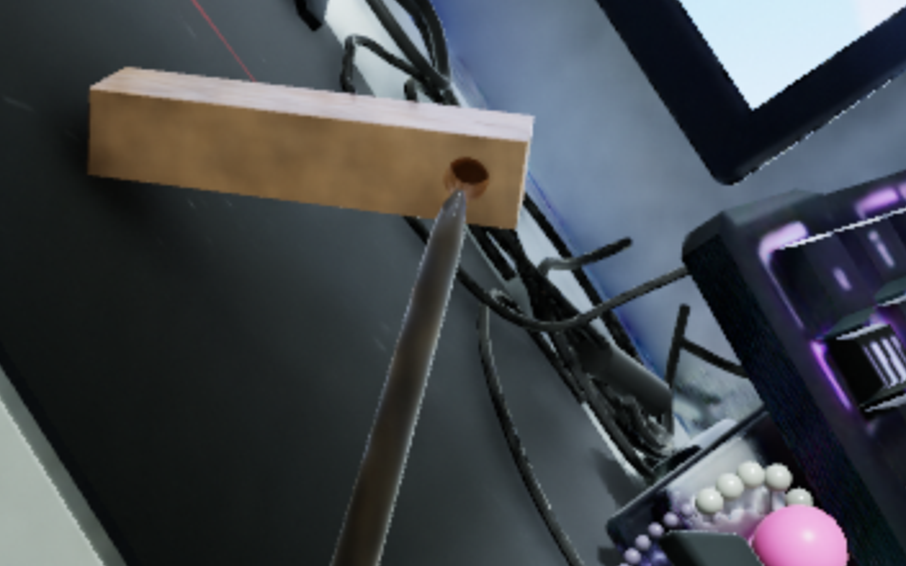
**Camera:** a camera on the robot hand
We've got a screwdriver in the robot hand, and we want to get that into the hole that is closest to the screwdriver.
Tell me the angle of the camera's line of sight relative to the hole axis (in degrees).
14 deg
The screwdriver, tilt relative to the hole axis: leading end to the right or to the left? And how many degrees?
right, 3 deg
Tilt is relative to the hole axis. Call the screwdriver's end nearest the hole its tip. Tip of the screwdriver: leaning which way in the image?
Right
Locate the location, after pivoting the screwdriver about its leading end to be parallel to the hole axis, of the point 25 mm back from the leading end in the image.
(445, 227)
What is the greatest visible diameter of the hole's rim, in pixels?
45 px
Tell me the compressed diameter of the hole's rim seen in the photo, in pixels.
44 px
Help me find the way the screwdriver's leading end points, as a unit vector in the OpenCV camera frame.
[0.21, -0.62, 0.76]
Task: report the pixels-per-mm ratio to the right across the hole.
5.4
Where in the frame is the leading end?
(459, 191)
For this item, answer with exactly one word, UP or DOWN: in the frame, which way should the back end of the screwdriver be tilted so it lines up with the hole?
UP
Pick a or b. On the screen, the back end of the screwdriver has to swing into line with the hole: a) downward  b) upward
b
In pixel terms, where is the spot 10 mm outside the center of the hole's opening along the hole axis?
(461, 192)
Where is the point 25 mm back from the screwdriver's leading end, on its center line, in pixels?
(436, 271)
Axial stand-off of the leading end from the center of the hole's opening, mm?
Hard to tell from nearly end-on: roughly 0 to 29 mm. A side view would settle it.
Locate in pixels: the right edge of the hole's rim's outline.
(488, 180)
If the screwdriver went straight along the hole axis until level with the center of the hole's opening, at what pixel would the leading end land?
(465, 175)
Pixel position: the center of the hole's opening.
(466, 179)
